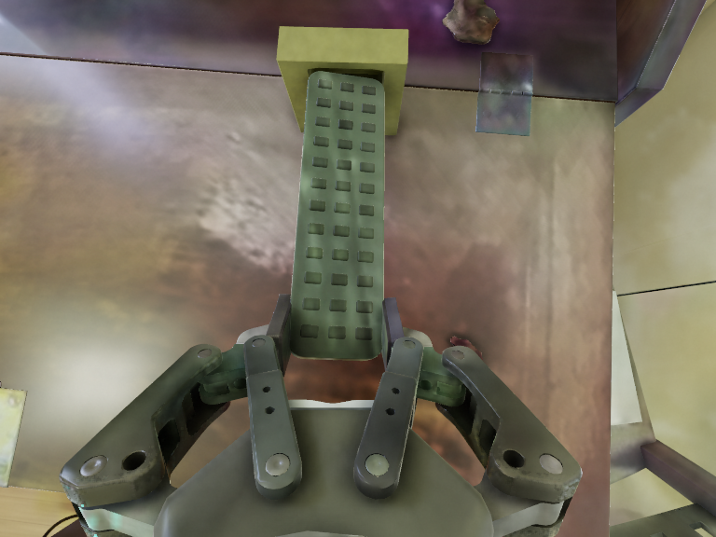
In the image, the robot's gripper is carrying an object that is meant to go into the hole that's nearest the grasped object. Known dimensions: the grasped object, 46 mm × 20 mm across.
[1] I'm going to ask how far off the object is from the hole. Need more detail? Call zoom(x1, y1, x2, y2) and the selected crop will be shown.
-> zoom(120, 0, 460, 340)
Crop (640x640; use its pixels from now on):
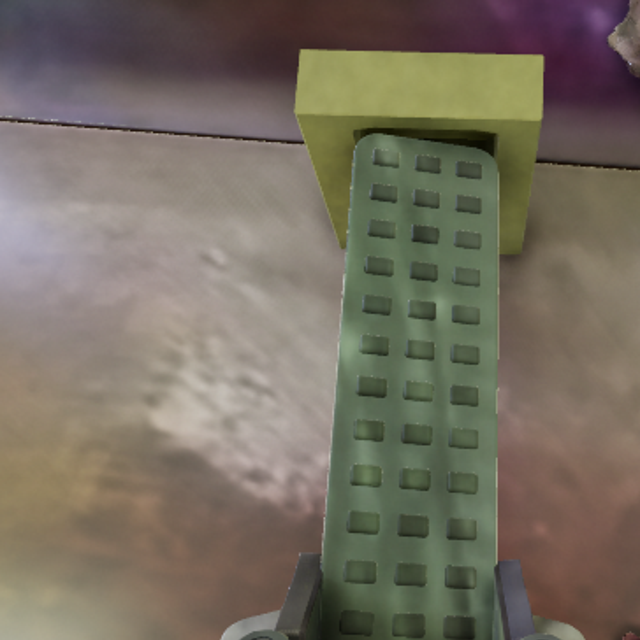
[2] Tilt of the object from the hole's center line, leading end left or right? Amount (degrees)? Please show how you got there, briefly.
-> Leading end at [425, 159]
50 mm back along its center line: [419, 291]
If it were straight, that would be at [416, 302]
The difference has a component of 2.1 px right
At about 3.22 px/mm, that's 2.1 / 3.22 = 0.7 mm
Its rear end leans asin(0.7 / 50) = 1° that way, so its leading end points left
So: 1 degree left
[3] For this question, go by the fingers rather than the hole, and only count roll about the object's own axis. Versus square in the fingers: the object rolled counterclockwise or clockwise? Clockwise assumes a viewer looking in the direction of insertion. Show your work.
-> Across its leading end, its midline runs from [365, 151] to [483, 168]
Square in the fingers, that would run from [365, 157] to [485, 162]
So it's rolled about 7° clockwise
So: clockwise
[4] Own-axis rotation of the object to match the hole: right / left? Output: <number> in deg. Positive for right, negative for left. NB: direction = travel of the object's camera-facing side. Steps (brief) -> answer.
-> Across its leading end, its midline runs from [365, 151] to [483, 168]
Matched to the hole, that would run from [365, 159] to [485, 160]
So it's rolled about 10° right
So: -10
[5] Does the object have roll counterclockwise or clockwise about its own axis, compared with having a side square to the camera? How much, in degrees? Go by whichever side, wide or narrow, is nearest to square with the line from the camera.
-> 6 degrees clockwise
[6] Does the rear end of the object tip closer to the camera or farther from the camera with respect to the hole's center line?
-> closer
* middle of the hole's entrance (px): [427, 151]
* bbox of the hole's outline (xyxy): [351, 127, 499, 173]
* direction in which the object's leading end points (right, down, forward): [0.02, -0.96, 0.29]
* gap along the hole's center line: 3.1 mm
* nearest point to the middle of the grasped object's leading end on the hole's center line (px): [426, 159]
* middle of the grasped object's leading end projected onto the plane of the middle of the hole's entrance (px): [425, 151]
